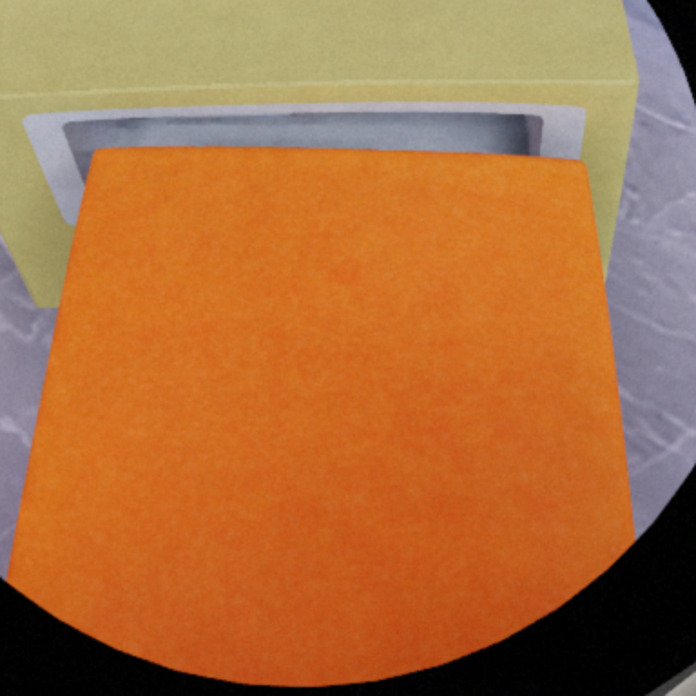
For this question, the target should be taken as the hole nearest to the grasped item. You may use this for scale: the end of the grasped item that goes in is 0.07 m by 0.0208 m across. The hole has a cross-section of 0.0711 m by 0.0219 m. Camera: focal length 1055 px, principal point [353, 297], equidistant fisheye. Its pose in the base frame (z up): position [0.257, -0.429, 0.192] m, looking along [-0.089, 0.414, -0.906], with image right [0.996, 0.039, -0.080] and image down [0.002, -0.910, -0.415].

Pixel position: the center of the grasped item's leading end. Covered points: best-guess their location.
[339, 192]
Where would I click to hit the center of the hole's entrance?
[301, 166]
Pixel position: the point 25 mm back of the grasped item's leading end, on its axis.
[333, 330]
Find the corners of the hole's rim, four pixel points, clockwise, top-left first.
[59, 121], [544, 110], [535, 214], [95, 218]
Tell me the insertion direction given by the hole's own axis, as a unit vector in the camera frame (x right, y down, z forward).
[0.06, -0.79, 0.60]
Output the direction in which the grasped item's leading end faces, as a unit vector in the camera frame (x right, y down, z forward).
[0.03, -0.79, 0.61]
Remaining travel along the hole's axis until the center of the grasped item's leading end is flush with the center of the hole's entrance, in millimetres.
5 mm
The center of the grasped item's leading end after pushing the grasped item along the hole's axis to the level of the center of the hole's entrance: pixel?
[342, 167]
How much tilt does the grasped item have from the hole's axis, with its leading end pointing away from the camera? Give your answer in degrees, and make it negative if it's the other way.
+0.4
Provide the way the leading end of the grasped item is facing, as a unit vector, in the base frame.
[-0.03, 0.97, -0.22]
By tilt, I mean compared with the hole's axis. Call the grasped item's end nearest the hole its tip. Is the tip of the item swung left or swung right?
It's swung left.
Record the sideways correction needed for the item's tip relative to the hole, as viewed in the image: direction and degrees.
Right, 1.7°
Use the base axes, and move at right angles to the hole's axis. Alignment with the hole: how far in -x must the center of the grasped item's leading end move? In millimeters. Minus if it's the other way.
+6
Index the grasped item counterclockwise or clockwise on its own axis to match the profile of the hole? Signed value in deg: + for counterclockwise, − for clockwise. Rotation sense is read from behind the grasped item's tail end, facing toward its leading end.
+5.0
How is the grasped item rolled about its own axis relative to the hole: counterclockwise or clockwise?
Clockwise
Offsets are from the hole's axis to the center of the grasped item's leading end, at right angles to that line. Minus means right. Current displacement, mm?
-6 mm
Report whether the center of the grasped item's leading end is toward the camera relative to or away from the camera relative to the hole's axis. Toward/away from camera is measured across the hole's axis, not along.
Toward
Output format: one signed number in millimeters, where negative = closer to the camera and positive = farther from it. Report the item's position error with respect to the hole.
-1
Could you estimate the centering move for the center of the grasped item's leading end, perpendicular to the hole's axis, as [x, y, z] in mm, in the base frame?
[-6.0, 0.1, 0.3]
